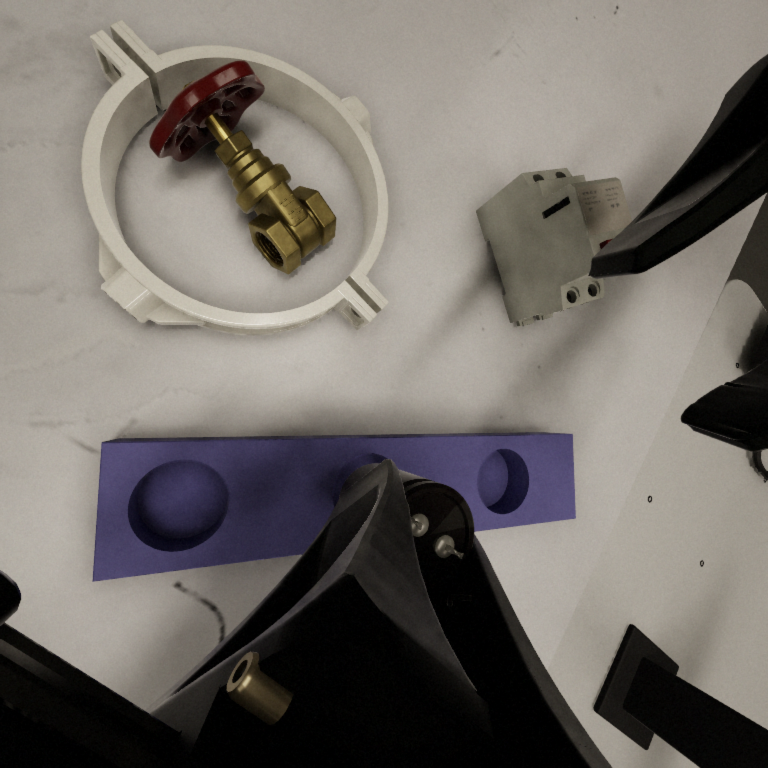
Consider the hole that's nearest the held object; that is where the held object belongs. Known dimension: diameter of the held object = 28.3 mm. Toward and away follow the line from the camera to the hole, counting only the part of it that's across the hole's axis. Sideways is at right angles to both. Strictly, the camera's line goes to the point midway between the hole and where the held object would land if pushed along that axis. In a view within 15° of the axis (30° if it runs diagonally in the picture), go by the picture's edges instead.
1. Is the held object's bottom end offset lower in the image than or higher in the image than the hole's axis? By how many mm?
2.1 mm lower
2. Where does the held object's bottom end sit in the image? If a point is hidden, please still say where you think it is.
[372, 499]
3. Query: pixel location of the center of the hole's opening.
[368, 491]
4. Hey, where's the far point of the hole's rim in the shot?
[398, 507]
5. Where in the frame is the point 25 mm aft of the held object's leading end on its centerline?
[397, 514]
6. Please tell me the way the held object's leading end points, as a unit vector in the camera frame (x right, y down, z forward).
[-0.36, 0.08, 0.93]
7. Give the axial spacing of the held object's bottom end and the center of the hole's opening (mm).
15.1
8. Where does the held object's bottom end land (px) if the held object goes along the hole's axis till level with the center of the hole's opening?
[360, 492]
